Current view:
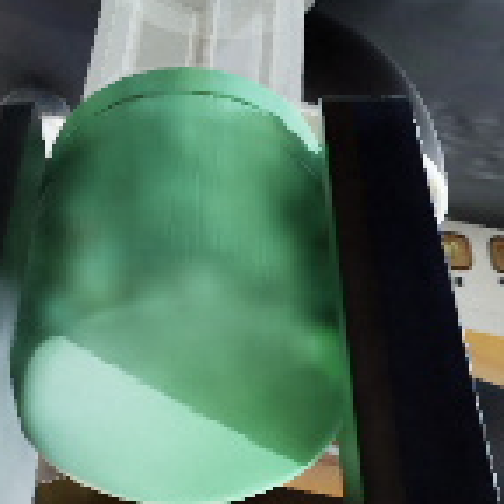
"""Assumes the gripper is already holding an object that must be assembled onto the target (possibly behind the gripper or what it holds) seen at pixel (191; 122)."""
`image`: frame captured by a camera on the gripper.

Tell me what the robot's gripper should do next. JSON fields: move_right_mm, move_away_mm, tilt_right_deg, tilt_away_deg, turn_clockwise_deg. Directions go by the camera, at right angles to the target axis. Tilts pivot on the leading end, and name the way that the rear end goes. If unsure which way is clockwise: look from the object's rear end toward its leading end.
{"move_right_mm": -0.1, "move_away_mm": -0.5, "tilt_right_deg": -4, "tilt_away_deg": 20, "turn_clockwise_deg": 0}
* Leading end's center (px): (185, 176)
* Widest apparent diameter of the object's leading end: 275 px
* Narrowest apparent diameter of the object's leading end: 209 px
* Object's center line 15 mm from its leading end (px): (181, 315)
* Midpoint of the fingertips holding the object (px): (185, 179)
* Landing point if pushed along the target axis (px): (191, 125)
